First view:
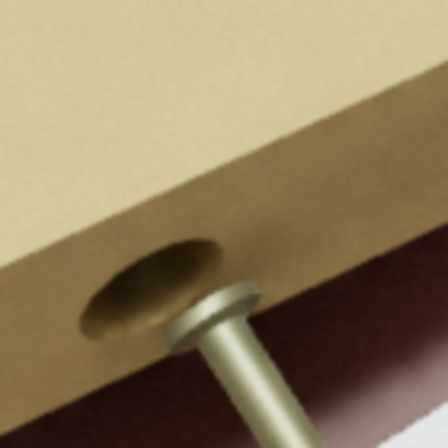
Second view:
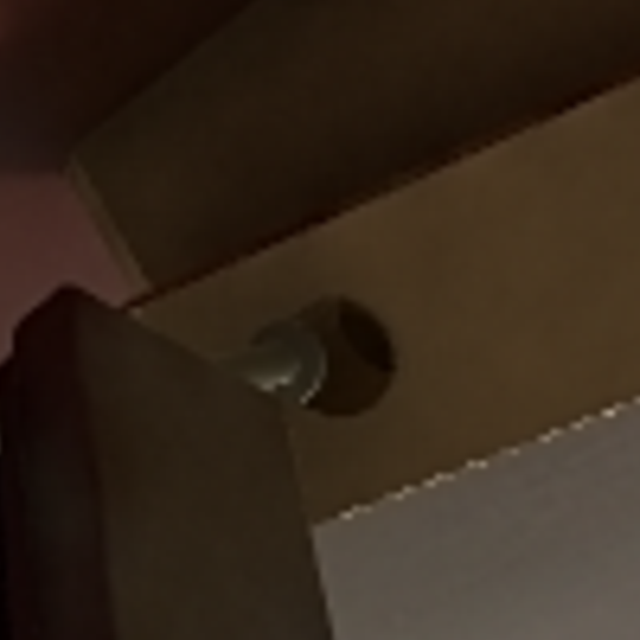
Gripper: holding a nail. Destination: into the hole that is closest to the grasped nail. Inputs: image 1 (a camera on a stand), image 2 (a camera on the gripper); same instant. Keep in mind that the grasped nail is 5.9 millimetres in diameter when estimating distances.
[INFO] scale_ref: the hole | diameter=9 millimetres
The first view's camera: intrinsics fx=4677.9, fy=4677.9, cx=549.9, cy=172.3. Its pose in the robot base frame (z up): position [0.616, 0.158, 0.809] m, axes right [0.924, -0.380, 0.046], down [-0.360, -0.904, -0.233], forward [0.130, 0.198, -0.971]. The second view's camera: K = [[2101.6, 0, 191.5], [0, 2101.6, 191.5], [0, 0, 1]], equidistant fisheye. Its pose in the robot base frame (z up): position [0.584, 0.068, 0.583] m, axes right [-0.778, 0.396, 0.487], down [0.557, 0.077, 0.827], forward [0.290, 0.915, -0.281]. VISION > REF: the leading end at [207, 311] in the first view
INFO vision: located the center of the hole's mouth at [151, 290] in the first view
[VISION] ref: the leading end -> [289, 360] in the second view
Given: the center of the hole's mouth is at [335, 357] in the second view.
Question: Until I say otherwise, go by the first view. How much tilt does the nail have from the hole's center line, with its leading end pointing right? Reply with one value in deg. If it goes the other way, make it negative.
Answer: -1
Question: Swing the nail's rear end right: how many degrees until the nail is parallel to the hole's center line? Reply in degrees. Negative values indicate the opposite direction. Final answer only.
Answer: -1
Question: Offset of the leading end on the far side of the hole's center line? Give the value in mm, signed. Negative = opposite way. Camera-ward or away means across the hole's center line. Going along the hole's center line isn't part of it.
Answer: +1.9
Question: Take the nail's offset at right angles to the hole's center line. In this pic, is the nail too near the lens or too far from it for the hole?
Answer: Too far
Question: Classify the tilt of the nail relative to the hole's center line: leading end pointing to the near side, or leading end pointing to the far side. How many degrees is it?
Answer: Near side, 11°
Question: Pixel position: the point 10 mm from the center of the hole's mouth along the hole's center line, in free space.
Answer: [240, 434]
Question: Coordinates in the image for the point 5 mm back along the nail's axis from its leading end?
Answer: [255, 385]
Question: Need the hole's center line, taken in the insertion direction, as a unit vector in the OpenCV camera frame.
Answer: [-0.52, -0.77, 0.37]
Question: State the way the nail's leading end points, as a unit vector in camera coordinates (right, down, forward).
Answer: [-0.54, -0.82, 0.18]
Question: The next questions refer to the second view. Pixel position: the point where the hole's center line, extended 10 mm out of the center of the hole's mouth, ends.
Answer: [285, 393]
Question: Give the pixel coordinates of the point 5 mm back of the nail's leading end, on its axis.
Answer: [255, 368]
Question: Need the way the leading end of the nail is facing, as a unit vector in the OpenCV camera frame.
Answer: [0.53, -0.04, 0.85]
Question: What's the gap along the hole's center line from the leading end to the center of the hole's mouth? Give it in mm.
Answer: 2.0 mm
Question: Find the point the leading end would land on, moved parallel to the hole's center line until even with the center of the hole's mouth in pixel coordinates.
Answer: [299, 353]
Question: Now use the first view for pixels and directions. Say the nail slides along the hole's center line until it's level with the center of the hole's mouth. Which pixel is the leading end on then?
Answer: [189, 282]
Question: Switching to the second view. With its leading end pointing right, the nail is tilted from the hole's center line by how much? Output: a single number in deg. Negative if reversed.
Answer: +8
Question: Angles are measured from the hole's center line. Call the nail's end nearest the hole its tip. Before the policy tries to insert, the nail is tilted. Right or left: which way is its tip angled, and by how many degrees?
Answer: Right, 8 degrees
